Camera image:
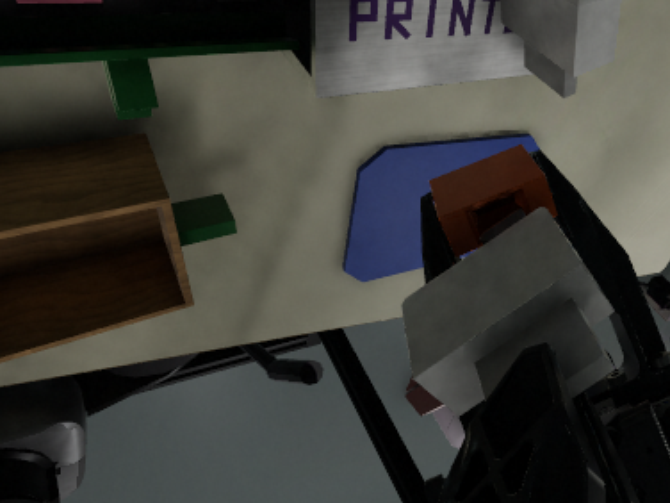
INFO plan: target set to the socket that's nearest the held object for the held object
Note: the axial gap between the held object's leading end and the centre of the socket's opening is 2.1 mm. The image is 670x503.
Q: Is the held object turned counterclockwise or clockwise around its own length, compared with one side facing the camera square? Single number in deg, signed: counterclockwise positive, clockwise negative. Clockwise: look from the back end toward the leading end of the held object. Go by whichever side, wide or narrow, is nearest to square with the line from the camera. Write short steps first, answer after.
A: Across its leading end, its midline runs from (486, 239) to (522, 214)
Square to the camera, that would run from (484, 236) to (524, 216)
So it's rolled about 10° counterclockwise
Answer: 10
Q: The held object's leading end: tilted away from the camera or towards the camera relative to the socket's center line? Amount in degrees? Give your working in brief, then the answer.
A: Leading end at (504, 226)
50 mm back along its center line: (565, 349)
If it were straight, that would be at (552, 333)
The difference has a component of 21.1 px away from the camera
At about 3.76 px/mm, that's 21.1 / 3.76 = 5.6 mm
Its back end leans asin(5.6 / 50) = 6° that way, so its leading end points towards the camera
Answer: 6 degrees towards
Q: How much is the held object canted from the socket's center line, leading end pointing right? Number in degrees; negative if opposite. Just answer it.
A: -1
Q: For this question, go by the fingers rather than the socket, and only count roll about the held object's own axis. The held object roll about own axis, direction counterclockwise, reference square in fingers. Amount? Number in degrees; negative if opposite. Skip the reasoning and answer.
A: -1
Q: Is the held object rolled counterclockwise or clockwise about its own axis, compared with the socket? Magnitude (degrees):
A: 14 degrees counterclockwise
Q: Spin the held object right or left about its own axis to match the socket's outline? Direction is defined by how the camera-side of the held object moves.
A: Right
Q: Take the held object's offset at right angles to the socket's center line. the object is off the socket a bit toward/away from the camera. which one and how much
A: away, 2.3 mm
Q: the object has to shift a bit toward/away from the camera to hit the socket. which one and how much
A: toward, 2.3 mm
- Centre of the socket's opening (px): (500, 216)
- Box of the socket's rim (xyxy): [467, 190, 532, 242]
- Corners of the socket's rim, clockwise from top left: (467, 212), (521, 190), (532, 220), (480, 242)
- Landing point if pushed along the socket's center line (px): (503, 223)
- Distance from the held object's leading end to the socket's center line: 2.3 mm
